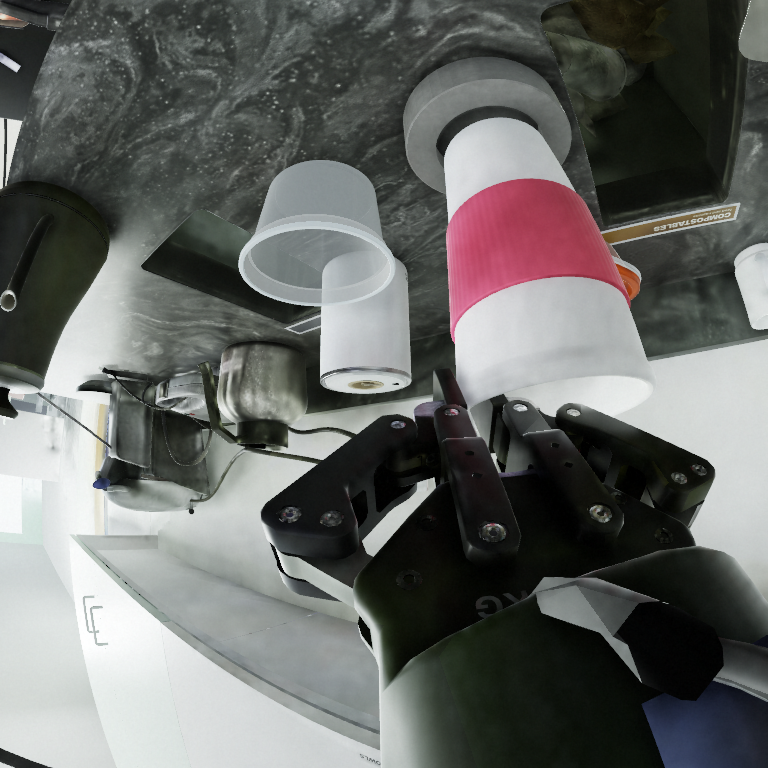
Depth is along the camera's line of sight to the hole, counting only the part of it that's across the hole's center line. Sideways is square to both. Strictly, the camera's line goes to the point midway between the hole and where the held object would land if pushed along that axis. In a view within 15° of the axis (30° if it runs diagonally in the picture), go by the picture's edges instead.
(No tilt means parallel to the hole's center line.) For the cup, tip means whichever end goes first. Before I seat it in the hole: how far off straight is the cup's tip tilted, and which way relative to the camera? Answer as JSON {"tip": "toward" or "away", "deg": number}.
{"tip": "away", "deg": 5}
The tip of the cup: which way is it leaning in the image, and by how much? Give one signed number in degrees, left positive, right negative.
2°
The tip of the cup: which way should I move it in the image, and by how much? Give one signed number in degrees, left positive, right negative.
-2°
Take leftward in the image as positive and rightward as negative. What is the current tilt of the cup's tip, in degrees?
2°
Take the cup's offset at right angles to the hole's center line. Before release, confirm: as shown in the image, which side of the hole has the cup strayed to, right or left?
Right
